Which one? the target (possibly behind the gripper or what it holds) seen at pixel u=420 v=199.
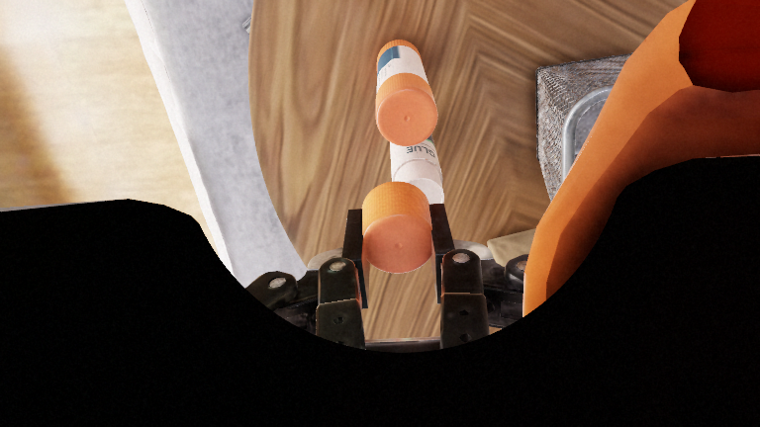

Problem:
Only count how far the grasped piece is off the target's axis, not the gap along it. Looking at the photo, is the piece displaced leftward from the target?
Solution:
Yes

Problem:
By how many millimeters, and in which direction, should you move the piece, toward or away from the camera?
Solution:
18 mm away from the camera

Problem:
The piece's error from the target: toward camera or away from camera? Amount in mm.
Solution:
Toward camera, 18 mm.

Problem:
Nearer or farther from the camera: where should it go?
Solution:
farther
